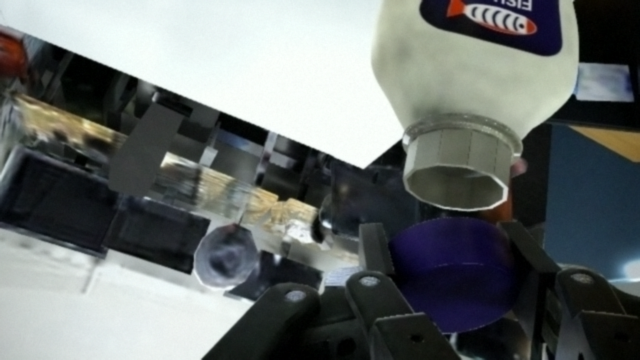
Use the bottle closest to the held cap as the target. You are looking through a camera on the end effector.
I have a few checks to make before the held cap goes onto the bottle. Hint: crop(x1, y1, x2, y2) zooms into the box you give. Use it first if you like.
crop(330, 110, 580, 360)
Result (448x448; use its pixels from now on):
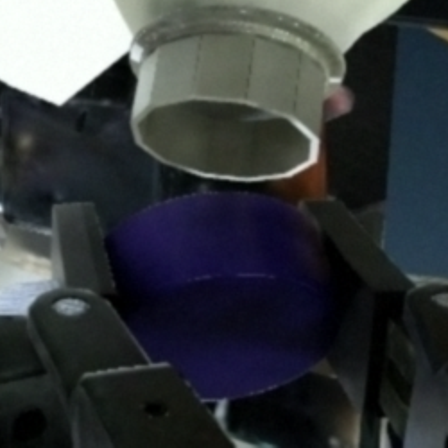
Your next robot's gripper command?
Tilt the held cap's tail end 16° left and 18° away from the camera, pivoting on its leading end. Then push it straight on.
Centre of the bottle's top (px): (222, 141)
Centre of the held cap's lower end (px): (202, 262)
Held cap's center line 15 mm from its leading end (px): (217, 336)
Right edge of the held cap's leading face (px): (319, 257)
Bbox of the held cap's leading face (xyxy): [88, 188, 320, 324]
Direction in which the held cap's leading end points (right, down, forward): [0.01, -0.71, 0.70]
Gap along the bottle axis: 24 mm
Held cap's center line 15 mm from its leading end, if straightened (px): (190, 345)
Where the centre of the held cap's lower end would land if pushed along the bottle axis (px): (220, 141)
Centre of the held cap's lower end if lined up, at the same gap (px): (204, 263)
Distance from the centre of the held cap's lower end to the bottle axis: 0 mm
